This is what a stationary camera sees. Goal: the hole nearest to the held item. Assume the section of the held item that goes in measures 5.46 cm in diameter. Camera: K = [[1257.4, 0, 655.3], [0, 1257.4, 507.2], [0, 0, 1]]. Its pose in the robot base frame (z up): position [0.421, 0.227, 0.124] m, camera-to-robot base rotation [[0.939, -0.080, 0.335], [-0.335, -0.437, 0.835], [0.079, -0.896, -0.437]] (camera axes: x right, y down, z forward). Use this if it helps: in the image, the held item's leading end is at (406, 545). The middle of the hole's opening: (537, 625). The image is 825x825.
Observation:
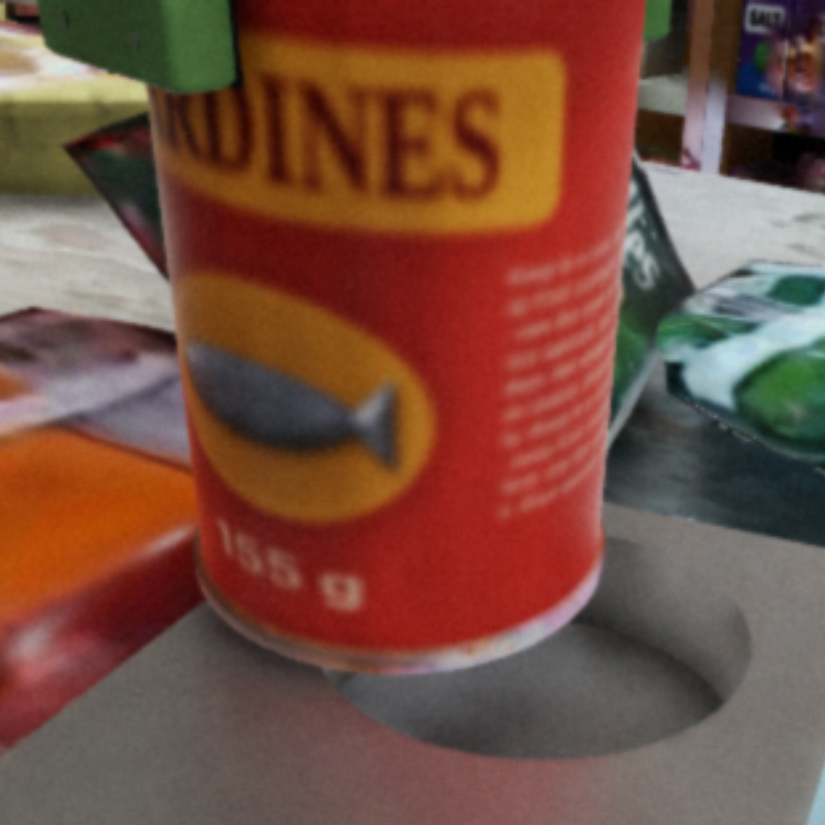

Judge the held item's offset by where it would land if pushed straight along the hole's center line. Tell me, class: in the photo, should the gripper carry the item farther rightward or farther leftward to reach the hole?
It should carry it farther rightward.
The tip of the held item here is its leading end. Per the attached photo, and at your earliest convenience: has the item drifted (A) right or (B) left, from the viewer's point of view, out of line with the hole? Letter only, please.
B
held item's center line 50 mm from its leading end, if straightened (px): (403, 177)
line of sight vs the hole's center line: 58°
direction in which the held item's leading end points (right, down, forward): [-0.10, 0.83, 0.54]
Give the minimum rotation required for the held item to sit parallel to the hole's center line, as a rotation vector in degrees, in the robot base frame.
[-7, 1, 0]
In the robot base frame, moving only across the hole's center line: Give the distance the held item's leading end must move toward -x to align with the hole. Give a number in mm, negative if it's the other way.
-13.9
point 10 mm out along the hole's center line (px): (540, 558)
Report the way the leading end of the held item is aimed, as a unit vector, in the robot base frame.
[0.02, 0.13, -0.99]
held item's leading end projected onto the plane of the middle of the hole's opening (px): (406, 568)
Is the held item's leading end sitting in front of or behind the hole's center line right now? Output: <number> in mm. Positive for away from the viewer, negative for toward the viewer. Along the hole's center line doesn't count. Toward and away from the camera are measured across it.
15.1
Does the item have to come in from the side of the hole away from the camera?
Yes
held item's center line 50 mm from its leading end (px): (404, 192)
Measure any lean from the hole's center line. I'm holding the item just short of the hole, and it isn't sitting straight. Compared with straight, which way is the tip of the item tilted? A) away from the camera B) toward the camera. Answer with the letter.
A
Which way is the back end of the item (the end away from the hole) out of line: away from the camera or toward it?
Toward it
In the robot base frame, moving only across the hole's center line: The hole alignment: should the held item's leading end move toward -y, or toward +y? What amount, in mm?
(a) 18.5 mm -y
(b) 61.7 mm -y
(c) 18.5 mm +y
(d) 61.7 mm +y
a
